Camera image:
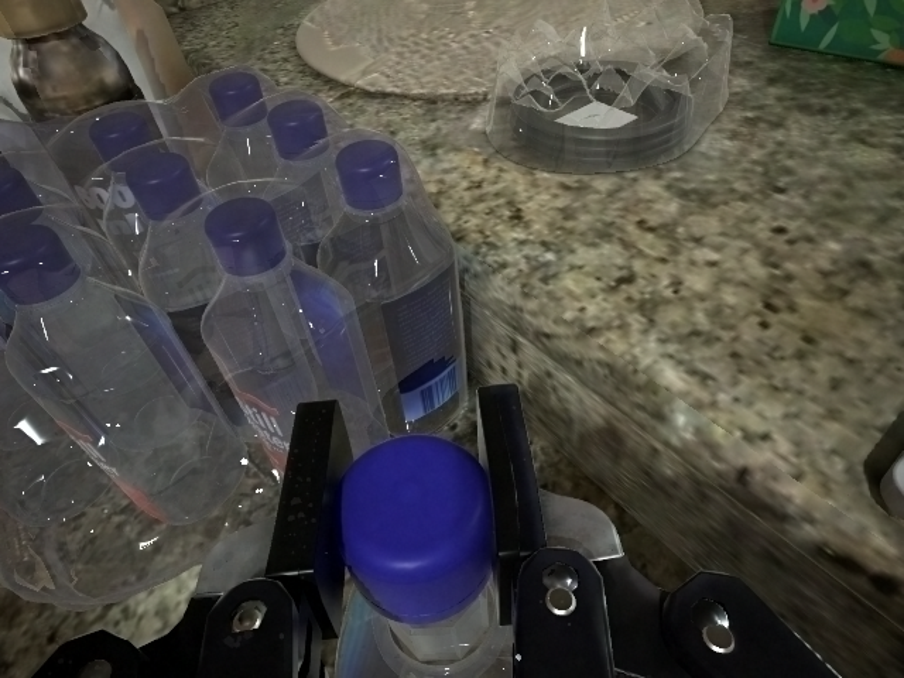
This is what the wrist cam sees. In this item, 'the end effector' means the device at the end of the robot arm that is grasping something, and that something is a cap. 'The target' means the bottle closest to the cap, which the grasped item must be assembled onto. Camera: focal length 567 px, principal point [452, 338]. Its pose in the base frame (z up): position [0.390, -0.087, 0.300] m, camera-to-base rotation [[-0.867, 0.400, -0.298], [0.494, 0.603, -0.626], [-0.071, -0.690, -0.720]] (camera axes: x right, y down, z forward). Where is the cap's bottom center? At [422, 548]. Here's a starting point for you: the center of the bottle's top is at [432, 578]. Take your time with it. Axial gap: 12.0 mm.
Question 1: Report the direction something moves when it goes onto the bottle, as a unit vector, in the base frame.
[0.00, 0.00, -1.00]
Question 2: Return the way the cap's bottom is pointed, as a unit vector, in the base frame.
[0.02, 0.05, -1.00]
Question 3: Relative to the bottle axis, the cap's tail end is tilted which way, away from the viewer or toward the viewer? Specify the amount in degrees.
away, 3°
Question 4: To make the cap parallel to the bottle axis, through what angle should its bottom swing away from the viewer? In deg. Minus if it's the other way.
3
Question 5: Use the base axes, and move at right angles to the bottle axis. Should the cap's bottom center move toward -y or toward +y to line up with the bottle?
+y
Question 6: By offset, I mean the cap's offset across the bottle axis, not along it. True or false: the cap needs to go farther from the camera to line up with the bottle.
False
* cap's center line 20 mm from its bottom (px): [410, 494]
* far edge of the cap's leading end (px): [407, 487]
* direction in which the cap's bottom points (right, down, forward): [0.08, 0.73, 0.68]
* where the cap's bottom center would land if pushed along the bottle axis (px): [428, 572]
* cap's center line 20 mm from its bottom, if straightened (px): [410, 499]
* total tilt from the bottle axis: 3°
